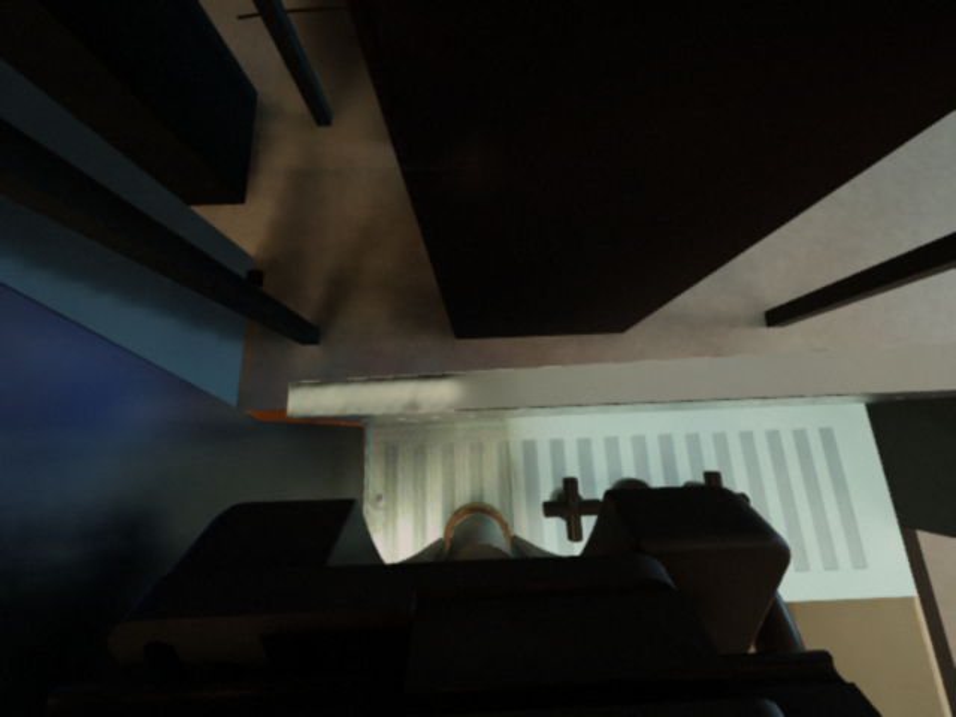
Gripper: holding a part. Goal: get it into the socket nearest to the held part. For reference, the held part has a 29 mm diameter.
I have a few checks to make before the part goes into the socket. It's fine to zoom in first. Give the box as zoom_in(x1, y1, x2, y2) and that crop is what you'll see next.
zoom_in(420, 460, 570, 610)
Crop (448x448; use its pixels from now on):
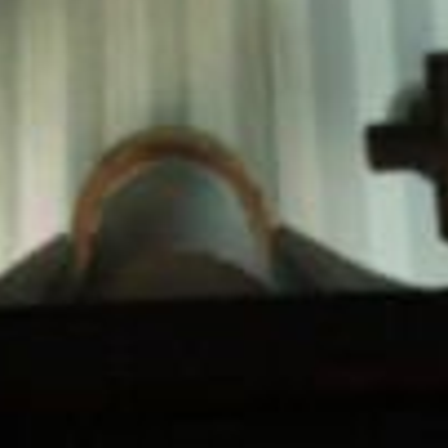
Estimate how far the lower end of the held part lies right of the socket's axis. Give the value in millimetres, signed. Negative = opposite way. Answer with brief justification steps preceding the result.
Leading end at [171, 245], socket at [171, 250]
Gap along the axis ≈ 5.2 mm
Pushed straight in, it lands at [171, 236]
Its miss has a component of 0.2 px right
Scale that way ≈ 5.09 px/mm
Offset = 0.2 / 5.09 = 0.0 mm
Answer: 0.0
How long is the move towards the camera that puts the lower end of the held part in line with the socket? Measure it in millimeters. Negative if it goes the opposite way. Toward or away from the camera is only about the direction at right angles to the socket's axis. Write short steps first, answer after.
Leading end at [171, 245], socket at [171, 250]
Gap along the axis ≈ 5.2 mm
Pushed straight in, it lands at [171, 236]
Its miss has a component of 13.9 px towards the camera
Scale that way ≈ 5.6 px/mm
Offset = 13.9 / 5.6 = 2.5 mm
Answer: -2.5
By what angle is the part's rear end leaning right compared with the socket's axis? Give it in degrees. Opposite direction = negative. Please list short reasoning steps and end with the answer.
Leading end at [171, 245]
30 mm back along its center line: [173, 279]
If it were straight, that would be at [171, 303]
The difference has a component of 1.7 px right
At about 6.12 px/mm, that's 1.7 / 6.12 = 0.3 mm
Its rear end leans asin(0.3 / 30) = 1° that way, so its leading end points left
Answer: +1
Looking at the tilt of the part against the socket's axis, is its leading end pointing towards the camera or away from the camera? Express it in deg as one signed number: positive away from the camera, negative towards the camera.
+6
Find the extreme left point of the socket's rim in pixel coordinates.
[87, 252]
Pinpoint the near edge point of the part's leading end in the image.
[170, 161]
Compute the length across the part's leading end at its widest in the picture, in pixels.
171 px
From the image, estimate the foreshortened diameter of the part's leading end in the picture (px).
151 px
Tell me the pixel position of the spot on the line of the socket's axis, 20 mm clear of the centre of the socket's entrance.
[171, 287]
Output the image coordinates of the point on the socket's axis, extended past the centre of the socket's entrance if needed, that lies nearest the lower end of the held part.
[171, 259]
